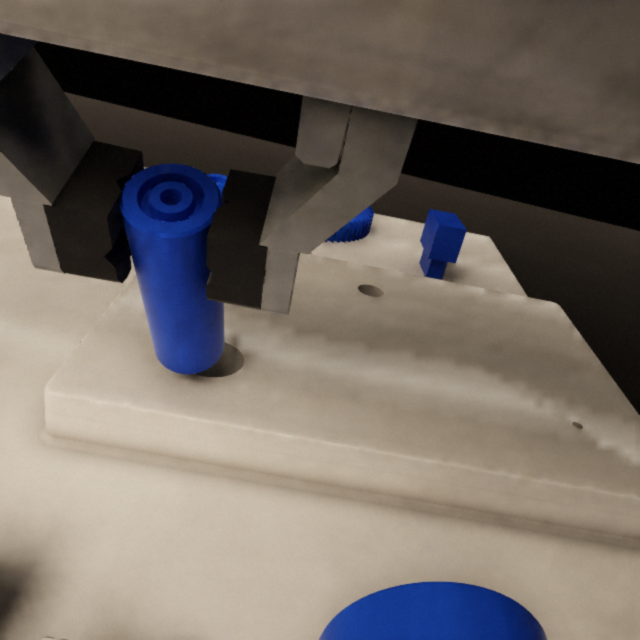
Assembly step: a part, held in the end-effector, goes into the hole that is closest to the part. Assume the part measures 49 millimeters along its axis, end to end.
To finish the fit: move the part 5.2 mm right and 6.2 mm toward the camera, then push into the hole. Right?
Not yet. That move goes the wrong way. Tilt the part's rear end 5.5° right and 29.2° away from the camera, pivoting on its leading end. Shift the part 5.2 mm right and 6.2 mm away from the camera. Then slide it straight in.
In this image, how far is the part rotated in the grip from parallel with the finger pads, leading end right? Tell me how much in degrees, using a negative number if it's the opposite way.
0.5
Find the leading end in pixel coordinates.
(189, 344)
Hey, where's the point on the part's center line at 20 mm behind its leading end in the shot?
(183, 296)
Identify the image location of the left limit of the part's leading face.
(154, 342)
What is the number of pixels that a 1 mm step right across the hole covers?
4.1
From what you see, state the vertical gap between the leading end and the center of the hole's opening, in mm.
7.1
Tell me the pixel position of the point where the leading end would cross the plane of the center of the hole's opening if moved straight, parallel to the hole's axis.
(187, 369)
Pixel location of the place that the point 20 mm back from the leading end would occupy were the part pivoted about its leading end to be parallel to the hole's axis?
(197, 266)
